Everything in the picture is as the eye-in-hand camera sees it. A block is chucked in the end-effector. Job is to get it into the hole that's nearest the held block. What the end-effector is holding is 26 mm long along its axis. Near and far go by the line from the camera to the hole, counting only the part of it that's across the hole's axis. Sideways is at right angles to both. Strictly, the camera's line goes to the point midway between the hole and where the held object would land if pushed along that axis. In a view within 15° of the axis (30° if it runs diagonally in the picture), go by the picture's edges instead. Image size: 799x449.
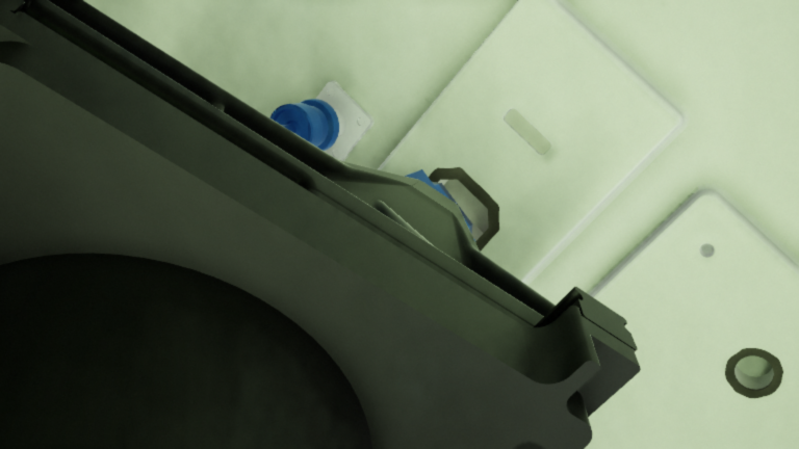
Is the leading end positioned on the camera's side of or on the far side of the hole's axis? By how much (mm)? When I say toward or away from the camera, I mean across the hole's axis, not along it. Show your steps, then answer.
Leading end at x=445, y=213, hole at x=460, y=207
Gap along the axis ≈ 15.9 mm
Pushed straight in, it lands at x=465, y=202
Its miss has a component of 6.5 px towards the camera
Scale that way ≈ 3.51 px/mm
Offset = 6.5 / 3.51 = 1.9 mm
So: camera's side, 1.9 mm
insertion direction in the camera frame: [0.39, -0.18, 0.90]
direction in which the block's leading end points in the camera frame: [0.39, -0.18, 0.90]
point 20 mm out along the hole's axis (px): x=434, y=220
